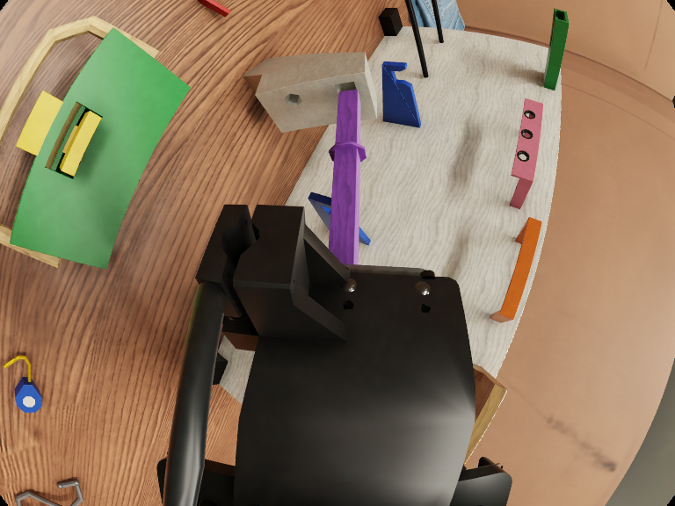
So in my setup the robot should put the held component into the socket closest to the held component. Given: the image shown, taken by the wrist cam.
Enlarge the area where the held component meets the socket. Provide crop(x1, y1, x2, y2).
crop(290, 60, 390, 160)
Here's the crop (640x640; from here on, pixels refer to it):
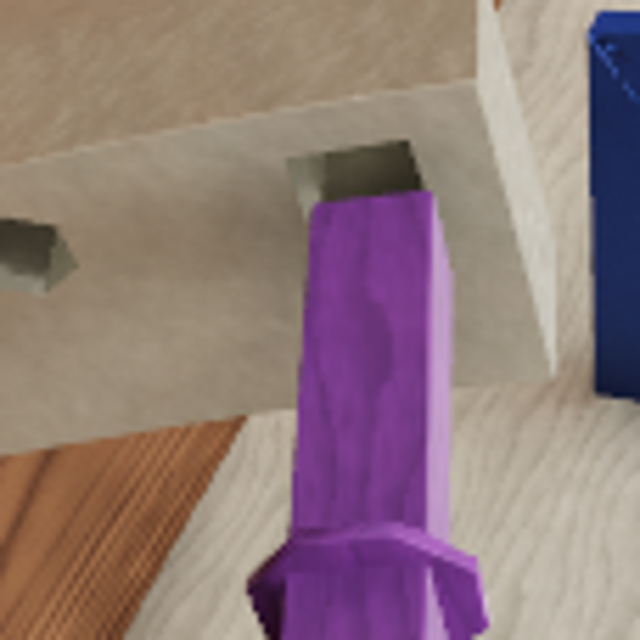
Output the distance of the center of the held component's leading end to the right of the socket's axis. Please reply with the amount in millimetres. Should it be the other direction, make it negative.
2.8
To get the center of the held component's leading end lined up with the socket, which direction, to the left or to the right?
left
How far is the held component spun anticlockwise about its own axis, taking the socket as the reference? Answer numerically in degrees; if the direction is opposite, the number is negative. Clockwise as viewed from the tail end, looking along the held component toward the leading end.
-3
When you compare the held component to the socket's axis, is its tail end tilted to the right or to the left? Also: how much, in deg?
1° right
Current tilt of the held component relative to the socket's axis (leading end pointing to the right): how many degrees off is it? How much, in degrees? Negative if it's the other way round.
-1
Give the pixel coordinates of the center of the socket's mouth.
[361, 194]
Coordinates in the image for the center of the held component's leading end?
[382, 238]
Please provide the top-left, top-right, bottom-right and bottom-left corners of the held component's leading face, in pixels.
[310, 202], [432, 188], [451, 273], [336, 286]
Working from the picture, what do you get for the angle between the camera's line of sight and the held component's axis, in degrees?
42
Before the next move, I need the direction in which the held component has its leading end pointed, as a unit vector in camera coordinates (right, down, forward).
[0.05, -0.96, 0.29]
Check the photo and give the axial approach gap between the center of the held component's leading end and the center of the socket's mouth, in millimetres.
8.3
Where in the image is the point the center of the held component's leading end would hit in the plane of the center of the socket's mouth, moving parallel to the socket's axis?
[385, 193]
